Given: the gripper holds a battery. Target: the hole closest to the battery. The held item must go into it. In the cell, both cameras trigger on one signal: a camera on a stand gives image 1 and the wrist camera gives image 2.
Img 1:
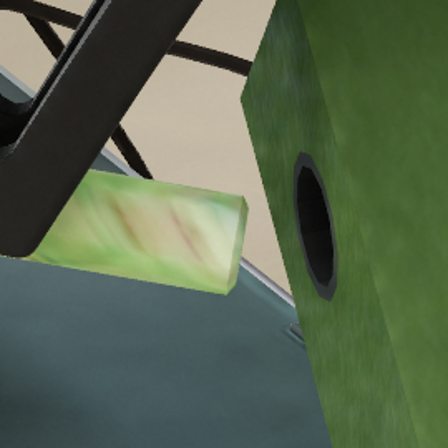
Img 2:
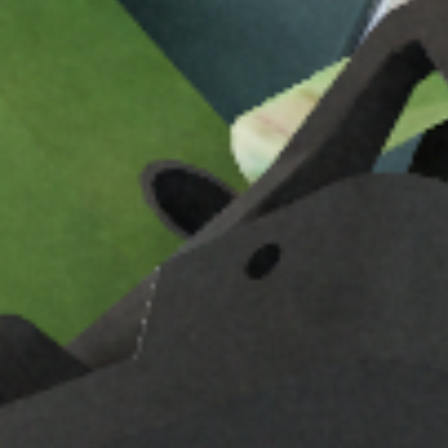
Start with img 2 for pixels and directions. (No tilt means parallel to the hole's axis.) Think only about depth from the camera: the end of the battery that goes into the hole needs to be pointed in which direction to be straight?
Toward the camera
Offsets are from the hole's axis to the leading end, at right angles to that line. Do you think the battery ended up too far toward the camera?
No
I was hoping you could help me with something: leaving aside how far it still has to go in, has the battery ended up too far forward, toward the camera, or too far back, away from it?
back
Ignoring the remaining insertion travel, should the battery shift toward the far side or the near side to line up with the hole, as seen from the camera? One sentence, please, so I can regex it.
It should shift toward the near side.
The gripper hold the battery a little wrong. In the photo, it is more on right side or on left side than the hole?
Right side
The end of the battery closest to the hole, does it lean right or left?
It leans left.
